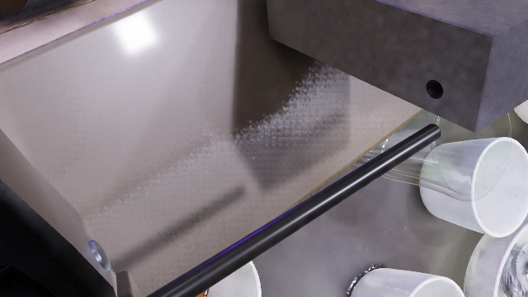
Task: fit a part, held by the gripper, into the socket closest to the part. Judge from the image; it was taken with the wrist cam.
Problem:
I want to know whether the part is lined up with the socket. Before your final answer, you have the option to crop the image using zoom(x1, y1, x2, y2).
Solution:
zoom(338, 20, 528, 210)
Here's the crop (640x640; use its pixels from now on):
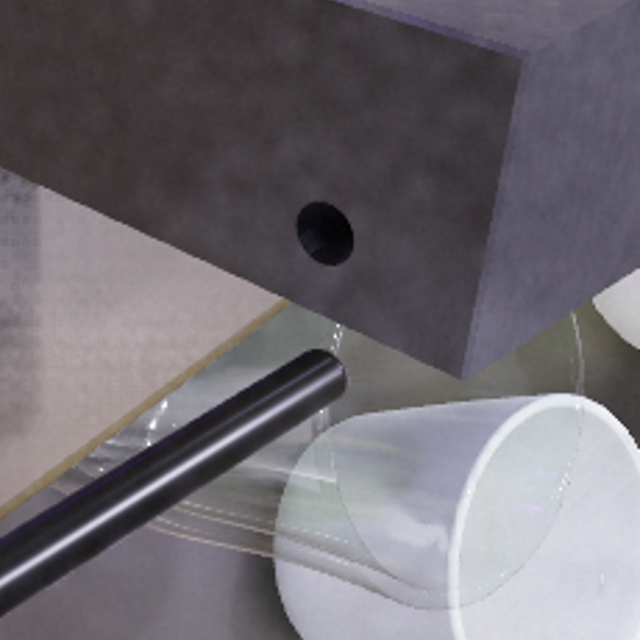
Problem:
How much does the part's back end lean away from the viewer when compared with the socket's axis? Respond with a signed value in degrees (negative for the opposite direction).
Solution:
8.1
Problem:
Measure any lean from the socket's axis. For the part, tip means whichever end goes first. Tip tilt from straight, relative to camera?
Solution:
8.1° toward the camera.
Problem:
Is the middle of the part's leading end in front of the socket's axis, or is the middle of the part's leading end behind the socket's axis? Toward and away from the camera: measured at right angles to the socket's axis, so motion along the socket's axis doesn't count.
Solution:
In front
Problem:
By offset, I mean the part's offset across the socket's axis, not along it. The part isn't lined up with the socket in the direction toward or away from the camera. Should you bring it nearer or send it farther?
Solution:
Farther
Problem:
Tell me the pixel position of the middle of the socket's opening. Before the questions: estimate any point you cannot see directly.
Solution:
(324,233)
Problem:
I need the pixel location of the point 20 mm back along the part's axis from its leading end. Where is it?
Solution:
(142,488)
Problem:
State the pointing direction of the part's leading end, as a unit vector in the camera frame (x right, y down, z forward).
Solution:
[0.82, -0.46, 0.32]
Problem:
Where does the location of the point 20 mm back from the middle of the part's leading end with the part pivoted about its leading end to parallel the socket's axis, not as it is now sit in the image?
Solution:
(158,475)
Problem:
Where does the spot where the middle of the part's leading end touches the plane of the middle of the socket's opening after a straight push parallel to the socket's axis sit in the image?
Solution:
(395,330)
